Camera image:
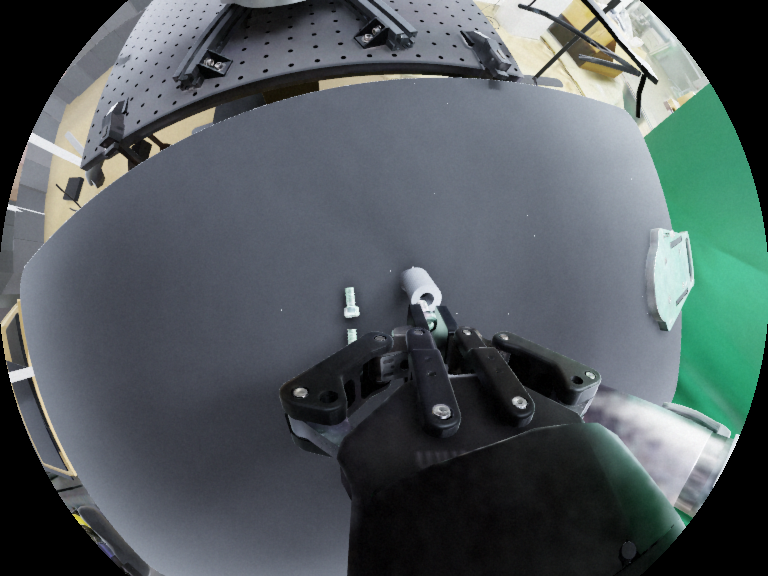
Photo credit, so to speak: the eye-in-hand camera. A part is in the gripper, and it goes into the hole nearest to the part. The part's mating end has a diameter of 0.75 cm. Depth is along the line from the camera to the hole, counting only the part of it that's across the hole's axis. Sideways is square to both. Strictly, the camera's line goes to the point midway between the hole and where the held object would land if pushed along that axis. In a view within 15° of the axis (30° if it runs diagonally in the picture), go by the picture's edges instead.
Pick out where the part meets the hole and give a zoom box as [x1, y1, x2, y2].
[370, 260, 470, 360]
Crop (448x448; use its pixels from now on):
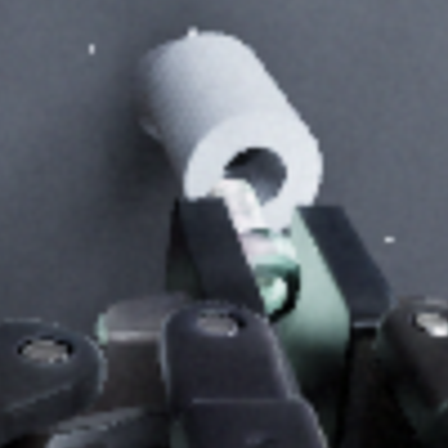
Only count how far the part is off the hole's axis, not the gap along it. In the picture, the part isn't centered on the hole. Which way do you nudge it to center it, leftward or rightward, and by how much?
Rightward, 4.9 mm
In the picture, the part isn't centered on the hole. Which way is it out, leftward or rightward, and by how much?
Leftward, 4.9 mm
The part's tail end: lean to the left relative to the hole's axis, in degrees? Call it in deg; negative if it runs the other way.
4
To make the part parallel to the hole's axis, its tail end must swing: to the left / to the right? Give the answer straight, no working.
Right
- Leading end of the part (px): (229, 199)
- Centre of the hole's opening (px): (254, 177)
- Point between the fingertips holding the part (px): (248, 263)
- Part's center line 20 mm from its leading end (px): (257, 277)
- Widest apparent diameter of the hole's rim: 68 px
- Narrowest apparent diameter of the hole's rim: 59 px
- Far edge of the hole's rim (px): (267, 203)
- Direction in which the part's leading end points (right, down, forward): [-0.08, -0.49, 0.87]
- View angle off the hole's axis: 30 degrees
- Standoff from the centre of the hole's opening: 3.3 mm
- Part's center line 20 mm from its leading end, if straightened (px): (262, 265)
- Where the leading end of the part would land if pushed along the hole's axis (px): (225, 190)
